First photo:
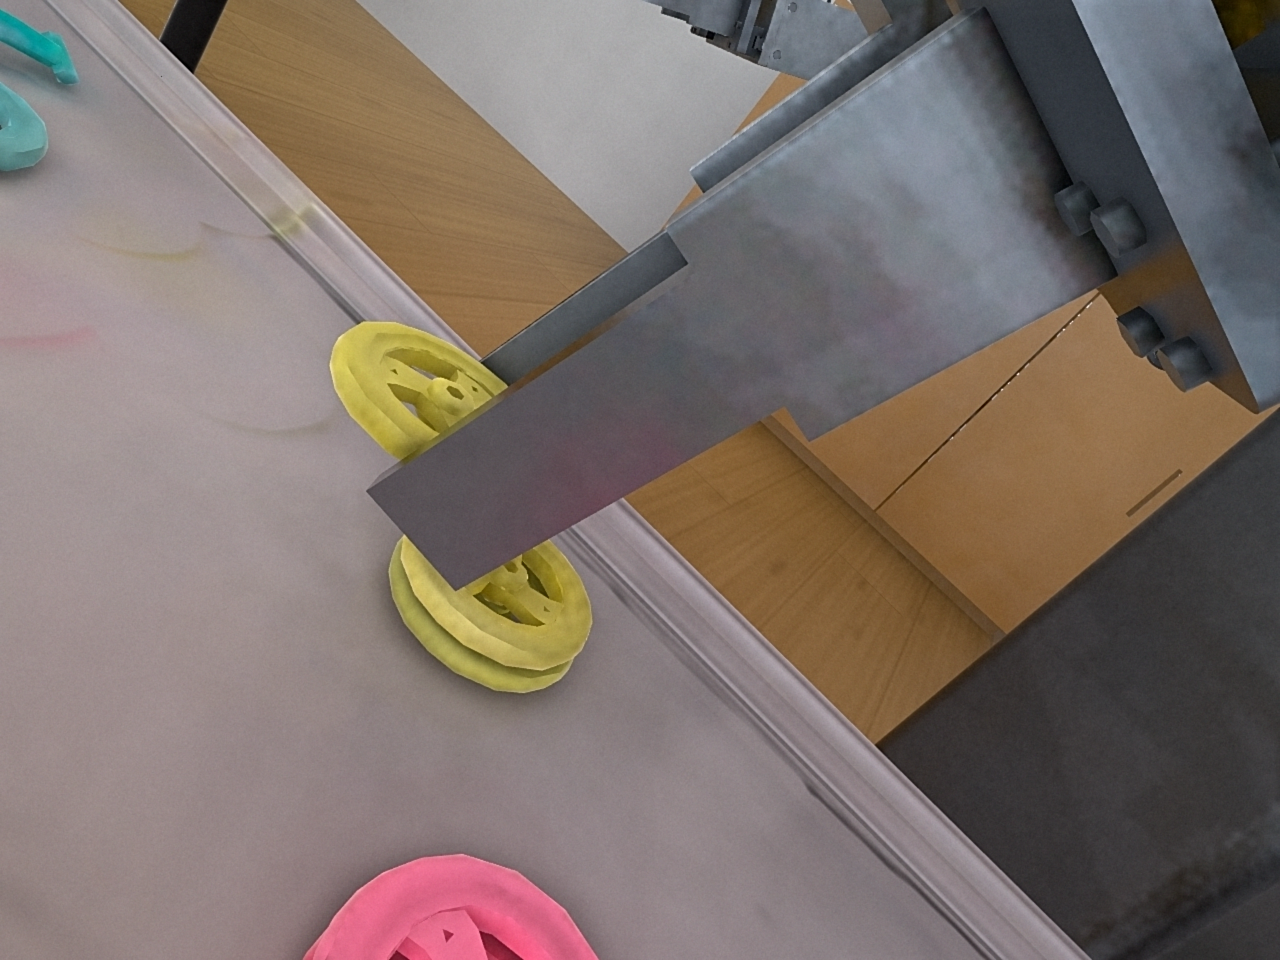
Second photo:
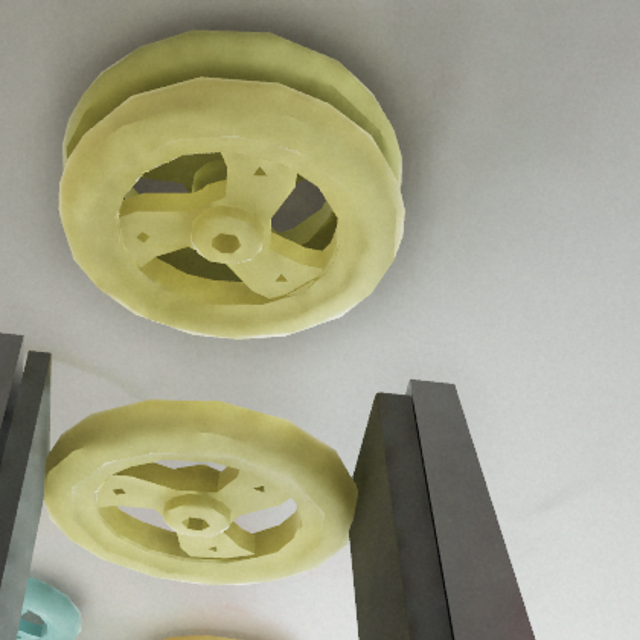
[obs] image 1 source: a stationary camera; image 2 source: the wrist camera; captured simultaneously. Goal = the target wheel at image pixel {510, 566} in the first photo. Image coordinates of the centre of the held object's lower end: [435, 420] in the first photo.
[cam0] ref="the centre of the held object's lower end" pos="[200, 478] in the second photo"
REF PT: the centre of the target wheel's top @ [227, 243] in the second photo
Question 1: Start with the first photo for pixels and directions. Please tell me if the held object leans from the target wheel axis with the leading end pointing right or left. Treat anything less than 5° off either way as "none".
none
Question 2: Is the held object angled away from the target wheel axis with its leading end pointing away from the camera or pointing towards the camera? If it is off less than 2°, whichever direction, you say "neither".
neither
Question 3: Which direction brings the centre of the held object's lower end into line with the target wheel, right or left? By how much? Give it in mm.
right, 20.0 mm
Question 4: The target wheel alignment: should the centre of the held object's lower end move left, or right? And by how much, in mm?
right, 20.0 mm
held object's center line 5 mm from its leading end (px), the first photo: [455, 392]
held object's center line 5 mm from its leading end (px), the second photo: [195, 524]
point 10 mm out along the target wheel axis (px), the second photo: [216, 333]
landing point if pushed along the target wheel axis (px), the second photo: [212, 375]
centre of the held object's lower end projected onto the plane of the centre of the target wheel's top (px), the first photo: [387, 487]
